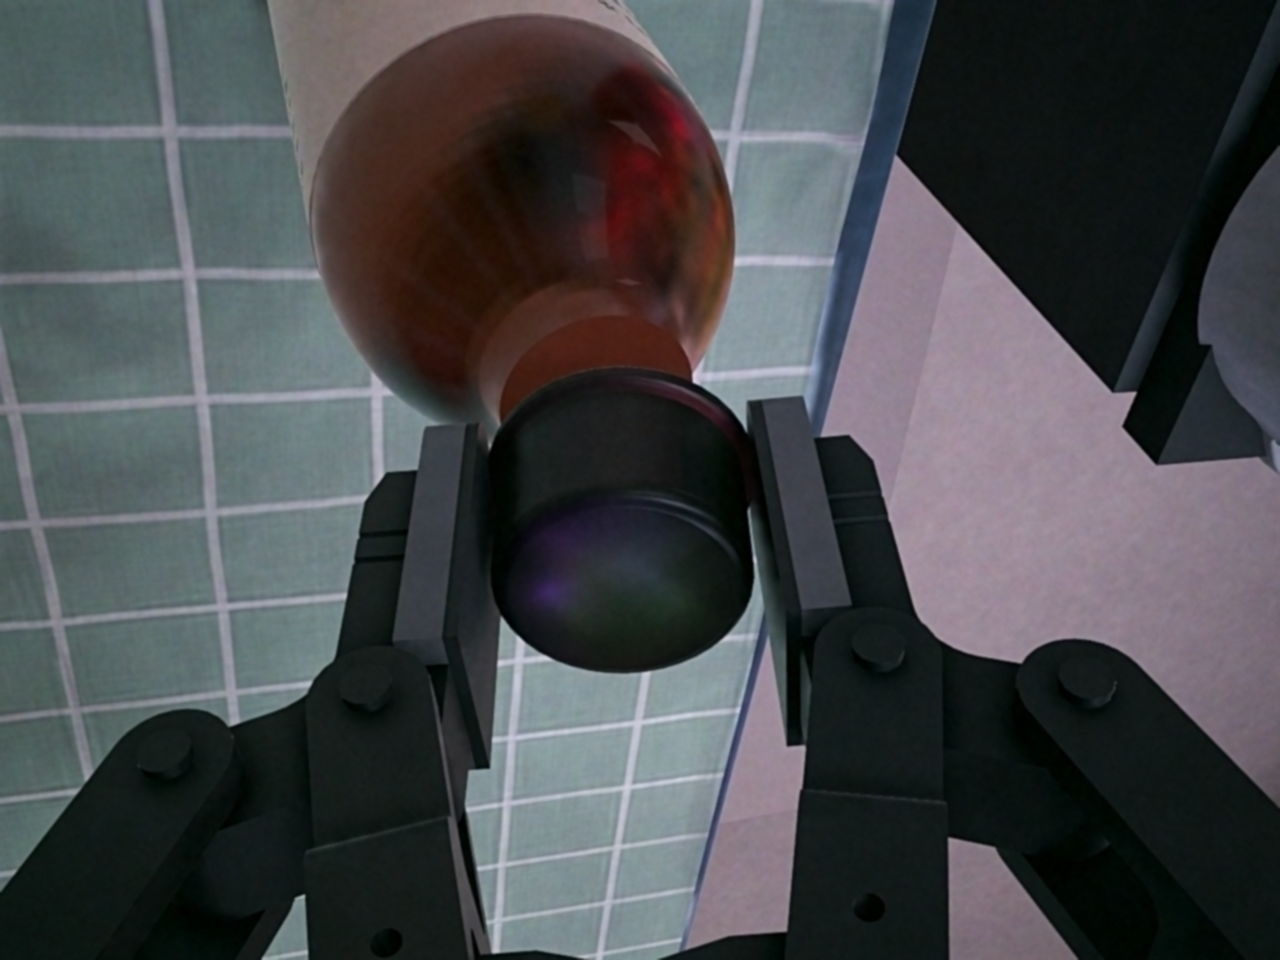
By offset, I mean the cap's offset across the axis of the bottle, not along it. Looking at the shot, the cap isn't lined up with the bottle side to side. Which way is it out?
Left

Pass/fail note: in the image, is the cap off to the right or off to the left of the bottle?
Off to the left

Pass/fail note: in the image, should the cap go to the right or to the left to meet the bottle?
To the right

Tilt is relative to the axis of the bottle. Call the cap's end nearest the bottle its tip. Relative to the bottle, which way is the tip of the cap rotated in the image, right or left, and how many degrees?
Right, 14.1 degrees

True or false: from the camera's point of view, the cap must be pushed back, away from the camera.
False

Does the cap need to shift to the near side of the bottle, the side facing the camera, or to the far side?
near

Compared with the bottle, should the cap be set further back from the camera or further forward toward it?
Further forward
